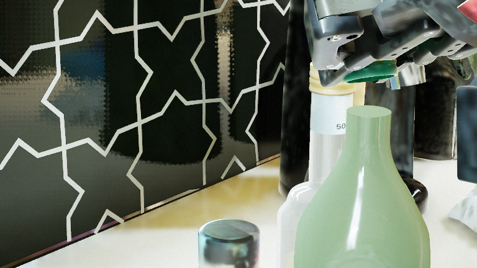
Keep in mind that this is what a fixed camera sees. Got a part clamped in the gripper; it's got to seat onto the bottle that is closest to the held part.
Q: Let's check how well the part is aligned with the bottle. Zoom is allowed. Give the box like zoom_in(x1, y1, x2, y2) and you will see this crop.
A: zoom_in(330, 30, 430, 130)
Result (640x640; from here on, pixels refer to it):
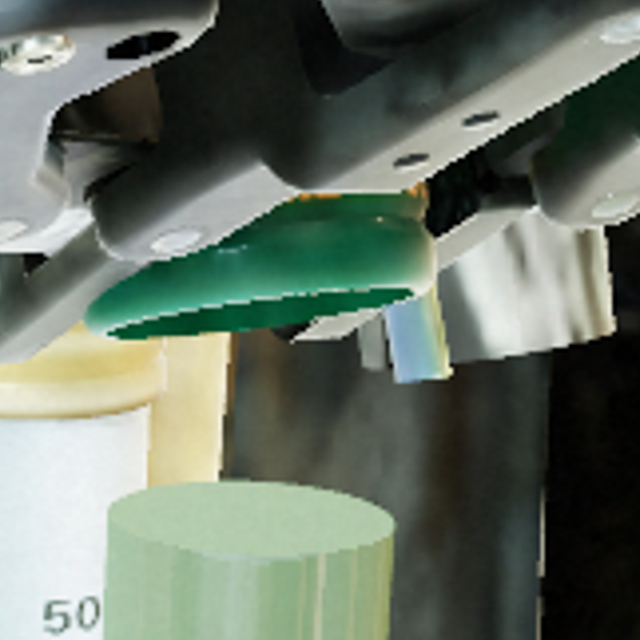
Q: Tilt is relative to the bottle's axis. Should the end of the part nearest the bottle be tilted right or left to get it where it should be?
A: left
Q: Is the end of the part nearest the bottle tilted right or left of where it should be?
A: right
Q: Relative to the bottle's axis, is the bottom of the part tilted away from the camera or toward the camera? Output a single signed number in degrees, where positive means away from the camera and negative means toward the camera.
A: -18
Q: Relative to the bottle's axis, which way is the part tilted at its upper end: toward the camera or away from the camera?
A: away
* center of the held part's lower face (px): [260, 313]
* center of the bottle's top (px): [250, 517]
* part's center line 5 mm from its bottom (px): [253, 257]
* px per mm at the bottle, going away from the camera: 2.9
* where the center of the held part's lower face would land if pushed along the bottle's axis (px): [249, 517]
